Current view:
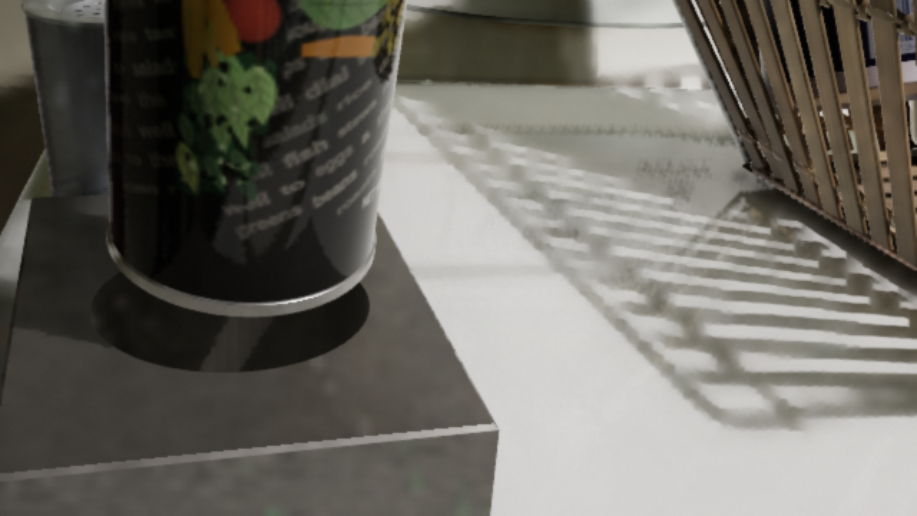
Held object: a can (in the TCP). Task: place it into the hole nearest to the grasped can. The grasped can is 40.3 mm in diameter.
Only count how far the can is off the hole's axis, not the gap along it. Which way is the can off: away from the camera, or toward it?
toward
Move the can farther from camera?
Yes
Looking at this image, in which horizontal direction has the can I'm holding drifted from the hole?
To the right.
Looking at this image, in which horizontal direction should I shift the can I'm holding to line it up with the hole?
To the left.
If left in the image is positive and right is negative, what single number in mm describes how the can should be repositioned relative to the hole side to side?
+2 mm
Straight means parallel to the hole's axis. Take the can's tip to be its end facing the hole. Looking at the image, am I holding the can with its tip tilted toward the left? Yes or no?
Yes
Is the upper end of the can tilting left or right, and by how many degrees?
Right, 3.3 degrees
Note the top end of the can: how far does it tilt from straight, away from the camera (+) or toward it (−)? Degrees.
-9.9°
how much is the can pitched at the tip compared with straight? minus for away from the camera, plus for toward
-9.9°
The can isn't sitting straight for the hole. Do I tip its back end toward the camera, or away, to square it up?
Away
